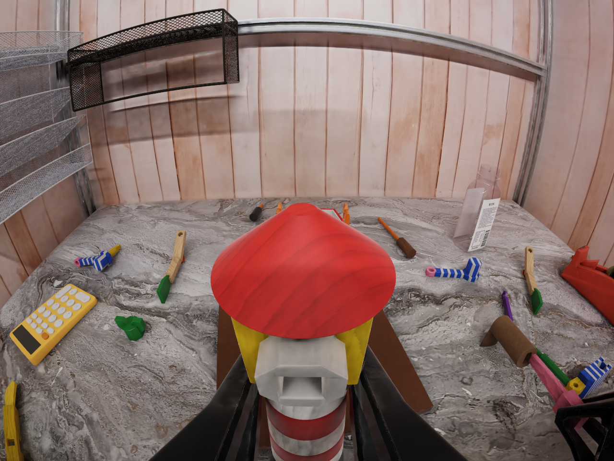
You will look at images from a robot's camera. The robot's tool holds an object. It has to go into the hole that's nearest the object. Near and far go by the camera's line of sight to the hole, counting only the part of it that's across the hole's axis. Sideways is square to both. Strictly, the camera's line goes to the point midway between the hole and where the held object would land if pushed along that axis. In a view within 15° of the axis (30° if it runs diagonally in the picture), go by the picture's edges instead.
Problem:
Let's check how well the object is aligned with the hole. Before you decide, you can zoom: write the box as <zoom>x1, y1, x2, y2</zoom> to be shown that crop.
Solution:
<zoom>480, 310, 580, 410</zoom>
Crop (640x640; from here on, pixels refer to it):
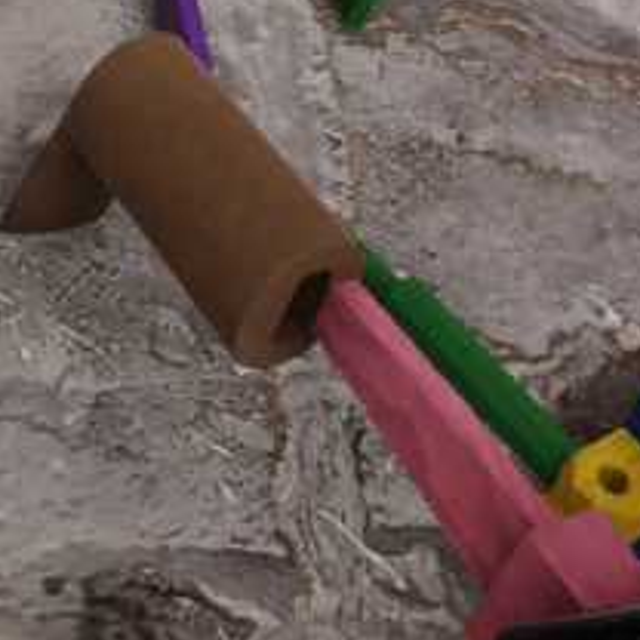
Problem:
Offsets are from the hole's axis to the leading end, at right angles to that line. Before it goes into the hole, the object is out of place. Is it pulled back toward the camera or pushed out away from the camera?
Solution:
Pushed out
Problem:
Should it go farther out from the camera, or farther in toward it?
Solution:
Farther in toward the camera, 5.2 mm.
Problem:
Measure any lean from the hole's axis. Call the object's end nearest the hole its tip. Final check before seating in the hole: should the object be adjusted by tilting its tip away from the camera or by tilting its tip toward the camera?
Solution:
It should be adjusted by tilting its tip 2° toward the camera.
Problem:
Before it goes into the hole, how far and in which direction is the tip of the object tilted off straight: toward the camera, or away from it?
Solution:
2° away from the camera
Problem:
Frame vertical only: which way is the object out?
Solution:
Toward the top
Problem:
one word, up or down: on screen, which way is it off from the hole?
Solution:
up
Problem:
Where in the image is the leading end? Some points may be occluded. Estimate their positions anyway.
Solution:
x=331, y=302
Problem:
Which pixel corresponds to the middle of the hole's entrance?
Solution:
x=301, y=307
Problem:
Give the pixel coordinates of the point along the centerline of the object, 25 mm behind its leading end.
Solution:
x=411, y=406
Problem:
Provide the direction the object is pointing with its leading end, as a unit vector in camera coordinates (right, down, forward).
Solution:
[0.06, -0.30, 0.95]
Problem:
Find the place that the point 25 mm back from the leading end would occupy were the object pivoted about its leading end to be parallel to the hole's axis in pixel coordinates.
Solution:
x=413, y=407
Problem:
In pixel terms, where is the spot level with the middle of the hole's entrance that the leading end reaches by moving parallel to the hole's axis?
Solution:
x=330, y=301
